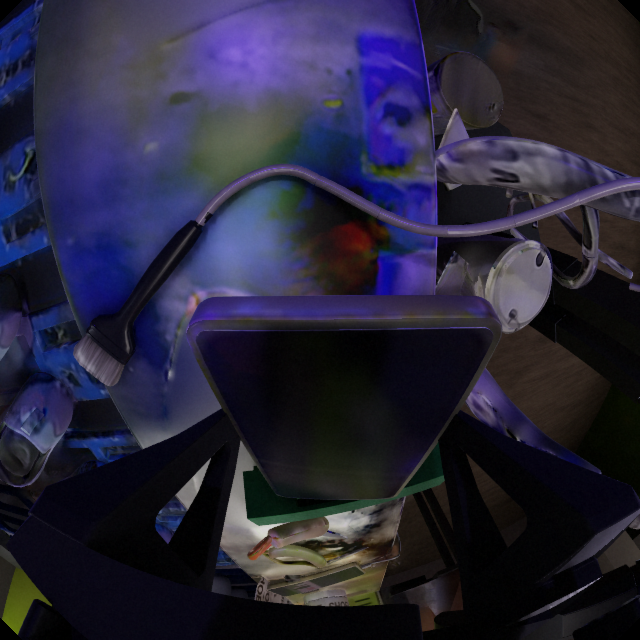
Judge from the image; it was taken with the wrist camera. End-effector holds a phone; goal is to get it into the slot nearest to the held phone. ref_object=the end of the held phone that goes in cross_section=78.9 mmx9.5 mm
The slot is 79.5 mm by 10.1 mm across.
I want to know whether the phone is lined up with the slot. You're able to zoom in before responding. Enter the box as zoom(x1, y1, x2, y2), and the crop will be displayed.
zoom(150, 240, 460, 550)
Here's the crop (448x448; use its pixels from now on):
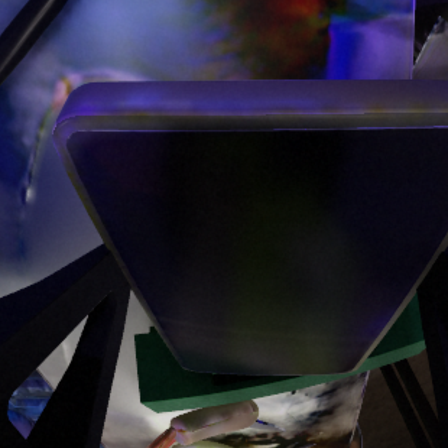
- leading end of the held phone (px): (269, 366)
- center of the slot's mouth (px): (295, 360)
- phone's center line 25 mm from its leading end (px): (270, 352)
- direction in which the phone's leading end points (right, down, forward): [0.03, 0.73, 0.68]
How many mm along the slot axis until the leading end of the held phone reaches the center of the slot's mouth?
Can't tell exactly when looking along the axis: about 0 to 13 mm. A look from the side would settle it.
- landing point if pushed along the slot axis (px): (269, 366)
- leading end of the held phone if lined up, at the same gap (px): (295, 360)
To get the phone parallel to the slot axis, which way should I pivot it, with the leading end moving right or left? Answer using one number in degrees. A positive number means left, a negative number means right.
-1
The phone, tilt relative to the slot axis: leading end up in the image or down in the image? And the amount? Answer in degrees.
1 deg down
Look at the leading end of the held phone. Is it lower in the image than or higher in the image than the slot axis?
lower
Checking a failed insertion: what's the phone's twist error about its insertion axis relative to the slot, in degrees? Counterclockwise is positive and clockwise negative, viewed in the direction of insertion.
-14°
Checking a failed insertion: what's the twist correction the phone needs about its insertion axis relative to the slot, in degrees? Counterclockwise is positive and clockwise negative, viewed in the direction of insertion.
14°
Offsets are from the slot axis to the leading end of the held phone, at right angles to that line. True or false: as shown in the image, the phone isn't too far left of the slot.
False
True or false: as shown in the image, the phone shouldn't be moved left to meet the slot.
True
